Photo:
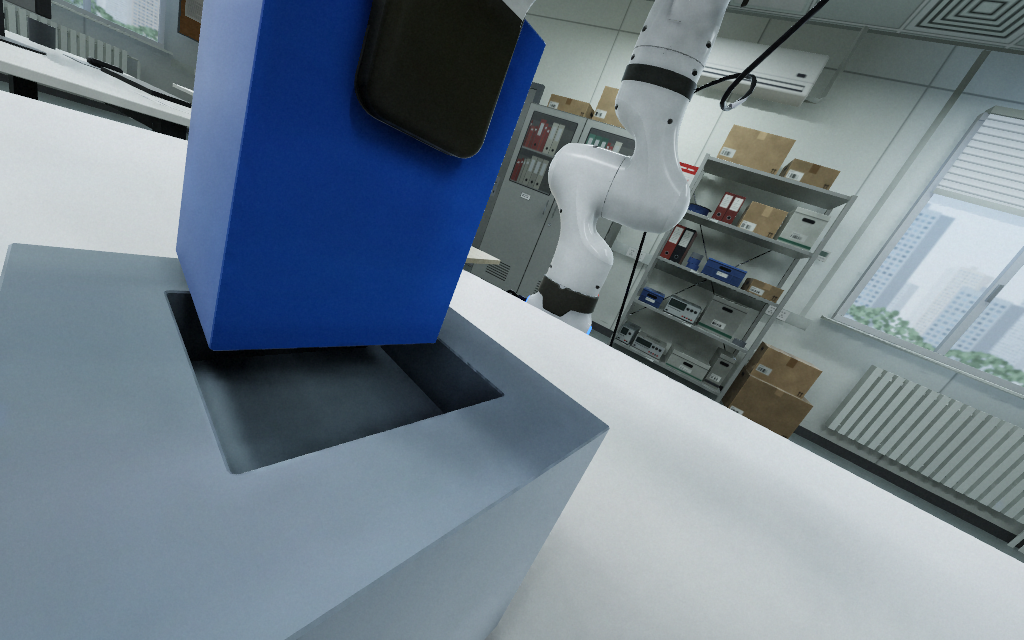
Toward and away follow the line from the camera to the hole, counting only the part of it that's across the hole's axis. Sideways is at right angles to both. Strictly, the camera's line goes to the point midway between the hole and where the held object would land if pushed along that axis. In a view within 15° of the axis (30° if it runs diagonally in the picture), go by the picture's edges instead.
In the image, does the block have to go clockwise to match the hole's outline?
No.
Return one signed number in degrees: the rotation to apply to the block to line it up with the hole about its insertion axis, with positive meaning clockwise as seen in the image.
-2
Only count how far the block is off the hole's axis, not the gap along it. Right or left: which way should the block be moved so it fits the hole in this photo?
right
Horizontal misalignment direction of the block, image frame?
left
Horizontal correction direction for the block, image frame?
right
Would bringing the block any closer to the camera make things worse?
No
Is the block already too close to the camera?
No
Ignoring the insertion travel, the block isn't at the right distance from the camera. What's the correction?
Bring it closer to the camera.
